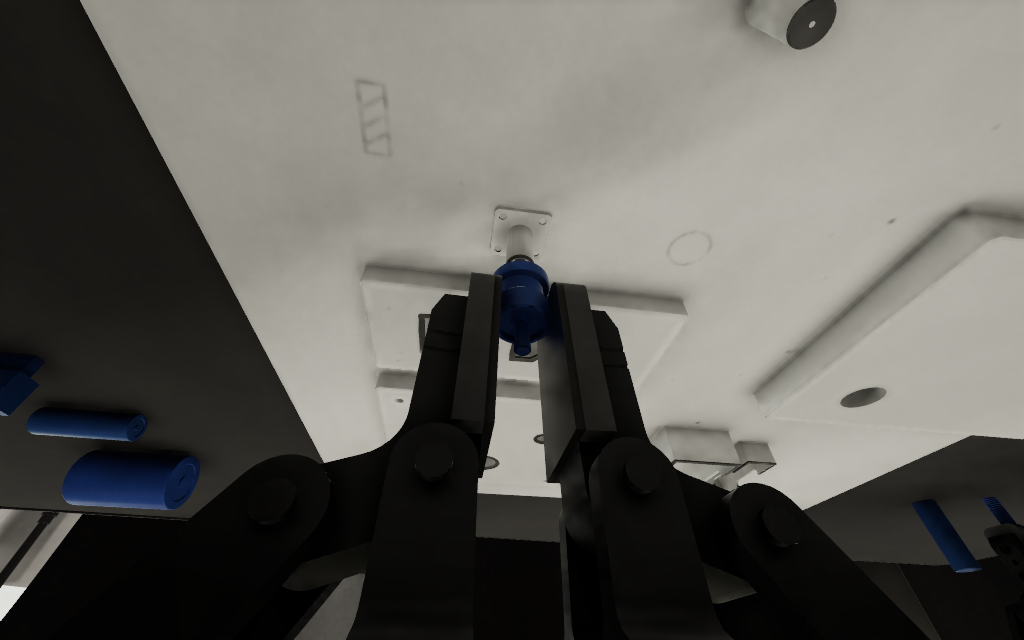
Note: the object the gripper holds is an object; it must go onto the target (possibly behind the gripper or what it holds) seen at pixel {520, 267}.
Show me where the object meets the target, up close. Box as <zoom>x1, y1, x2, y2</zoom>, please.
<zoom>410, 180, 640, 410</zoom>
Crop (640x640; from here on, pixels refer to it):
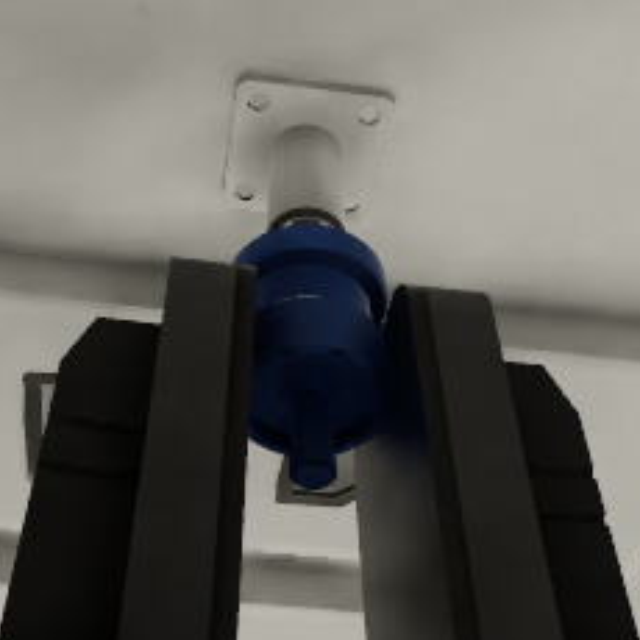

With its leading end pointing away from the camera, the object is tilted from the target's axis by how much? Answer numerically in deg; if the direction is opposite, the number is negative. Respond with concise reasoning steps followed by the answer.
If it were straight, the object would be seen about 42° from end-on
It's seen about 41° from end-on
Its back end leans 42 - 41 = 1° towards the camera, so its leading end points away from the camera
Final answer: 1

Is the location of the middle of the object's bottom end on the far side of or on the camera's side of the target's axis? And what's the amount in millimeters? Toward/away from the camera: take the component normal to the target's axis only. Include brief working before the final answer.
Leading end at (306,284), target at (306,242)
Gap along the axis ≈ 14.5 mm
Pushed straight on, it lands at (305,186)
Its miss has a component of 56.3 px towards the camera
Scale that way ≈ 7.79 px/mm
Offset = 56.3 / 7.79 = 7.2 mm
Final answer: camera's side, 7.2 mm

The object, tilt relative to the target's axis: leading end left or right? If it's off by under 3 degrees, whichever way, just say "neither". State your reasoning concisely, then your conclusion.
Leading end at (306,284)
20 mm back along its center line: (309,453)
If it were straight, that would be at (308,456)
The difference has a component of 1.1 px right
At about 12.85 px/mm, that's 1.1 / 12.85 = 0.1 mm
Its back end leans asin(0.1 / 20) = 0° that way
Final answer: neither

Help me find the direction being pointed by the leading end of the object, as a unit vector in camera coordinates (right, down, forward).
[0.00, -0.72, 0.69]
